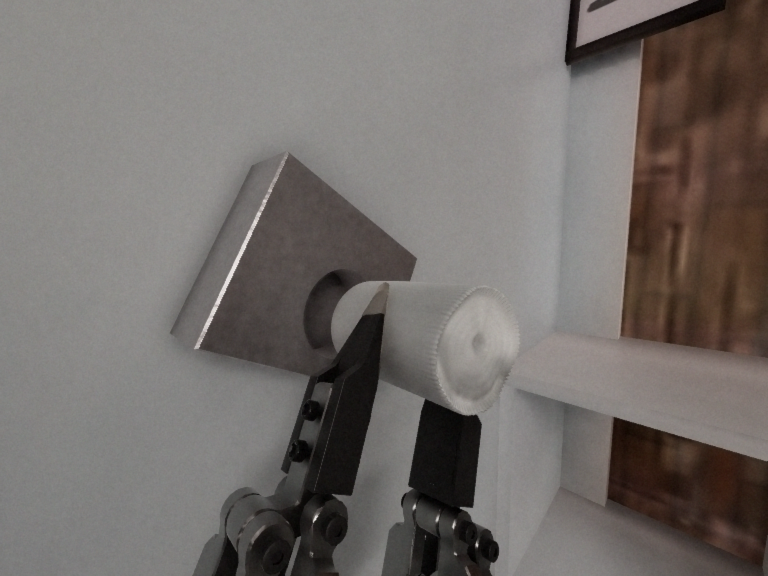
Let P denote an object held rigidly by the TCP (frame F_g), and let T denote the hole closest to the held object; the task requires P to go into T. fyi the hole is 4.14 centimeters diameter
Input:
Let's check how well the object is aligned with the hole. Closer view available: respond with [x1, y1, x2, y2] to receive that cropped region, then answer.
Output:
[240, 110, 550, 420]
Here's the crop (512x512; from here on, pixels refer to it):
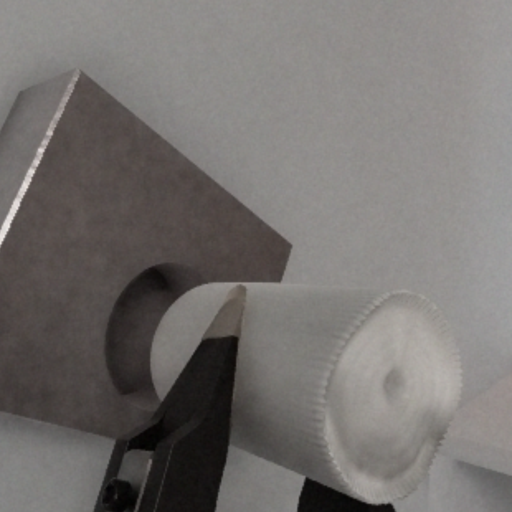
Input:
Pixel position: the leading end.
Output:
(211, 353)
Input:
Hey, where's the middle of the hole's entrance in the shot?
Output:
(168, 336)
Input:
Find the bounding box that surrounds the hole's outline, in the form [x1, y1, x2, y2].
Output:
[104, 263, 220, 410]
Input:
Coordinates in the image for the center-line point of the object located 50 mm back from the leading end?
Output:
(346, 384)
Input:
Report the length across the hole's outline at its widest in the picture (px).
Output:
150 px
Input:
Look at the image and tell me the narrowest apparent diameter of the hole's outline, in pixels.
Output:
112 px
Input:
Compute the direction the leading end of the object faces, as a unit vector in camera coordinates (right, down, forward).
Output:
[-0.56, -0.02, 0.83]
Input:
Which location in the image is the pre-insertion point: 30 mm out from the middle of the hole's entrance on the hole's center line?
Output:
(248, 353)
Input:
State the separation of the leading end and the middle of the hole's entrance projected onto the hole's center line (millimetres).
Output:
12 mm
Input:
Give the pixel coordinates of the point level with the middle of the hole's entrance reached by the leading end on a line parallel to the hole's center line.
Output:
(182, 347)
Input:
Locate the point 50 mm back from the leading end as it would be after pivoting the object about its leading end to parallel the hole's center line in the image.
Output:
(379, 391)
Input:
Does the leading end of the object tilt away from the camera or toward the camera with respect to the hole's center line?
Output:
Away
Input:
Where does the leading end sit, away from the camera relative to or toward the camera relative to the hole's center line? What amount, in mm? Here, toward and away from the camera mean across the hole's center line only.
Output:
Away, 6 mm
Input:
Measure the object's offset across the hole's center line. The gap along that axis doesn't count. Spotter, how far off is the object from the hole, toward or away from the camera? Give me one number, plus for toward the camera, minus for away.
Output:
-6 mm
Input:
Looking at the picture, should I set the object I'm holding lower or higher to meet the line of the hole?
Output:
higher
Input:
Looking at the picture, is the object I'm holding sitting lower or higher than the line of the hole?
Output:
lower
